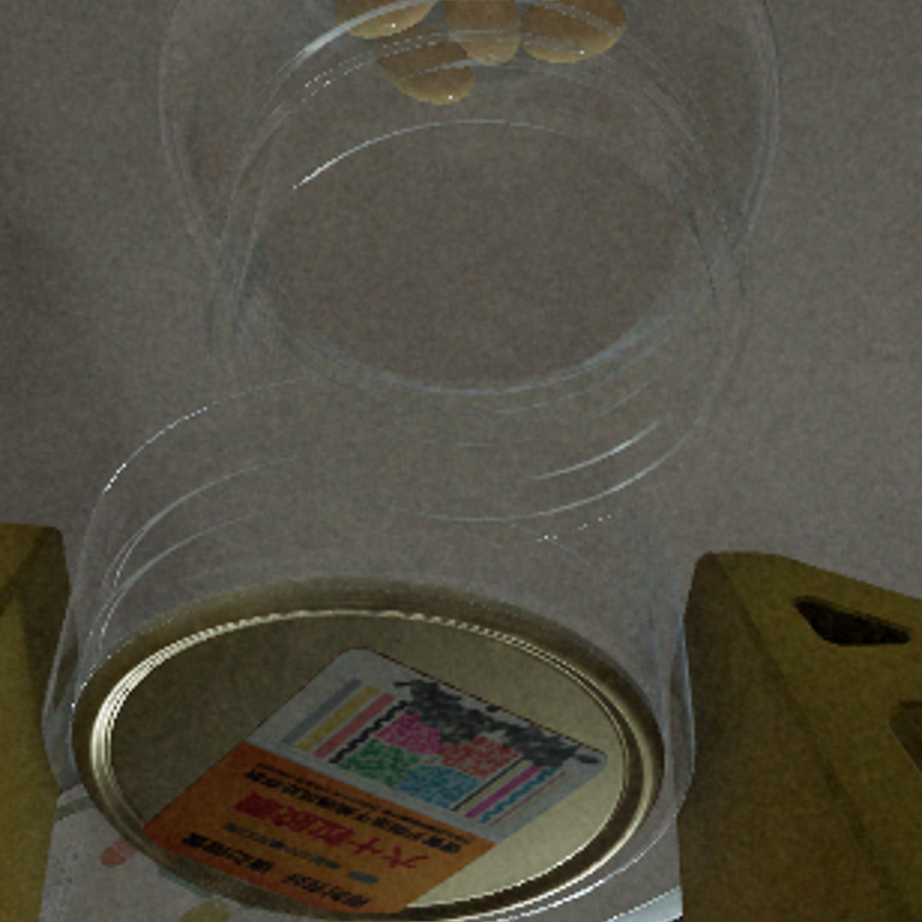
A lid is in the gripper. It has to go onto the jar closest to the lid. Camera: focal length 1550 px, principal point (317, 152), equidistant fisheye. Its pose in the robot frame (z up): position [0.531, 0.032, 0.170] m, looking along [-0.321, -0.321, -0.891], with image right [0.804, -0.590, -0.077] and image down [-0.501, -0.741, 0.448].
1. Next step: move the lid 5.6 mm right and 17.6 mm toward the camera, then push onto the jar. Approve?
Not yet. Tilt the lid's rear end 5.4 degrees toward the camera, pivoting on its leading end. Then make that move, and guide it straight on.
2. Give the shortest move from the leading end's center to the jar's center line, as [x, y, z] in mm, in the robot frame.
[14.8, 11.1, 0.0]
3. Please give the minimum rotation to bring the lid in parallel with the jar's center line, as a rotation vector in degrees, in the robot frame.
[-4, 3, 0]
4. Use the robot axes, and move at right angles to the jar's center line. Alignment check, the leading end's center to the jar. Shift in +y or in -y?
+y
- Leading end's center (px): (378, 597)
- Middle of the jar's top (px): (476, 344)
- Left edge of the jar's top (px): (202, 336)
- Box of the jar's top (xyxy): [202, 94, 747, 551]
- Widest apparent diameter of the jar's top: 545 px
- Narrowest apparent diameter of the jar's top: 453 px
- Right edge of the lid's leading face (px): (675, 603)
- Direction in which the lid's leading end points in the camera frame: [0.08, -0.53, 0.84]
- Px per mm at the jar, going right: 16.5
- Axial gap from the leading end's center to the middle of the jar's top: 3.7 mm
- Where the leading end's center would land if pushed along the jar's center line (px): (381, 559)
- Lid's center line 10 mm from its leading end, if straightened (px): (371, 708)
